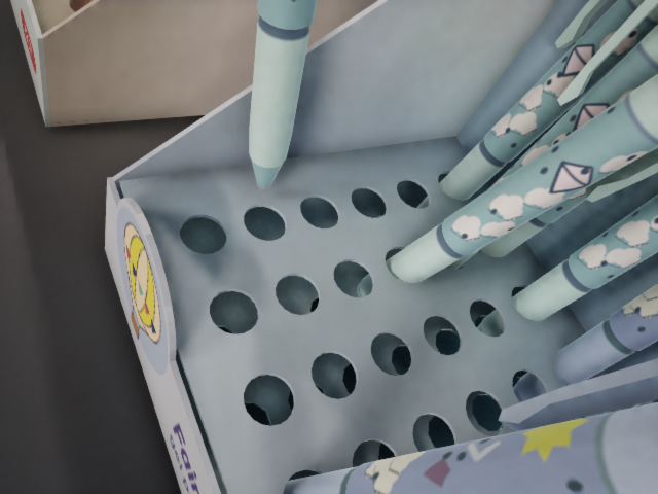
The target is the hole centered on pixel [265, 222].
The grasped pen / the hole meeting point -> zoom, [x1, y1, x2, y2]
[150, 70, 340, 260]
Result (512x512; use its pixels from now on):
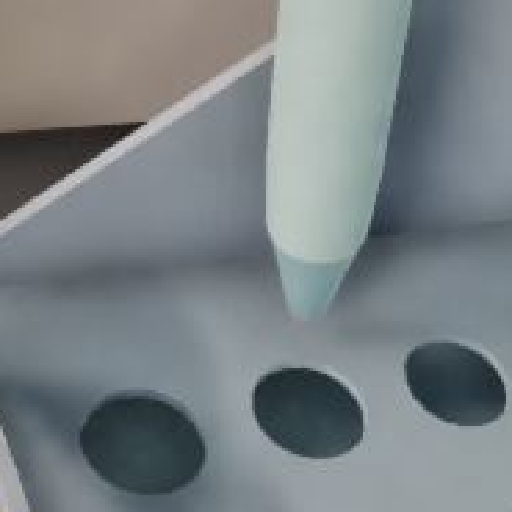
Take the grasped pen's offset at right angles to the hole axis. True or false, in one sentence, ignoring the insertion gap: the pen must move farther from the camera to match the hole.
False, it must not move farther from the camera.
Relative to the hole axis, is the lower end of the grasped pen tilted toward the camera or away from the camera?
away
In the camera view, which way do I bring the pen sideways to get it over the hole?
To the right
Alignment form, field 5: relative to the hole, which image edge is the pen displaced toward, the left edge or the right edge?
Left edge
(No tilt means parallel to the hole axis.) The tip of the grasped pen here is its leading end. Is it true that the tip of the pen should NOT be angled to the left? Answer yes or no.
no
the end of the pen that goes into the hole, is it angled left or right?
right
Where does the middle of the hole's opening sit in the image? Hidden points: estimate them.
(310, 409)
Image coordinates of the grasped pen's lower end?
(304, 321)
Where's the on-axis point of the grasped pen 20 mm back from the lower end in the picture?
(323, 175)
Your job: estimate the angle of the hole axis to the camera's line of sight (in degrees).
38
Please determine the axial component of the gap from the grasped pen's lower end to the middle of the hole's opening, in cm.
0.35
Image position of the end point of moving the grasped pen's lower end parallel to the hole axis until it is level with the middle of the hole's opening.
(296, 342)
